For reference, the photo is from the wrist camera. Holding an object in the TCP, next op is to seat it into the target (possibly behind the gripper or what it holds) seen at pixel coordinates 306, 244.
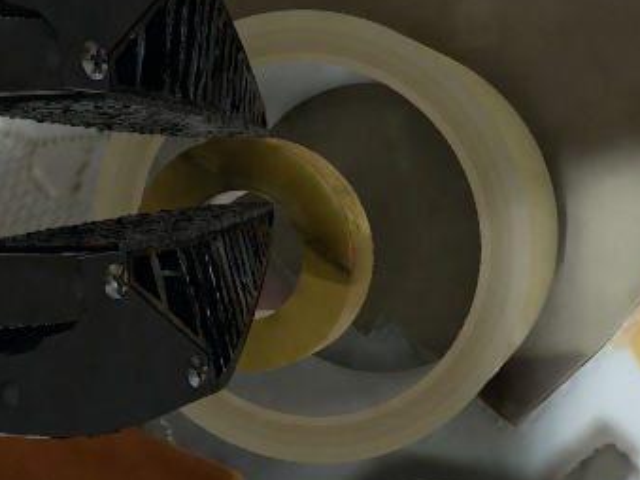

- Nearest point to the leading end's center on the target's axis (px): (299, 245)
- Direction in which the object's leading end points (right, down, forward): [0.16, -0.15, 0.98]
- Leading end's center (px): (267, 250)
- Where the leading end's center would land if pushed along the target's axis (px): (275, 249)
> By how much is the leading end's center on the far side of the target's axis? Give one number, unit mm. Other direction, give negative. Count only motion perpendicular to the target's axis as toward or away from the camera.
7.0
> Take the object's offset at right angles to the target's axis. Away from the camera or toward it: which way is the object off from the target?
away
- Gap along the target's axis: 4.1 mm
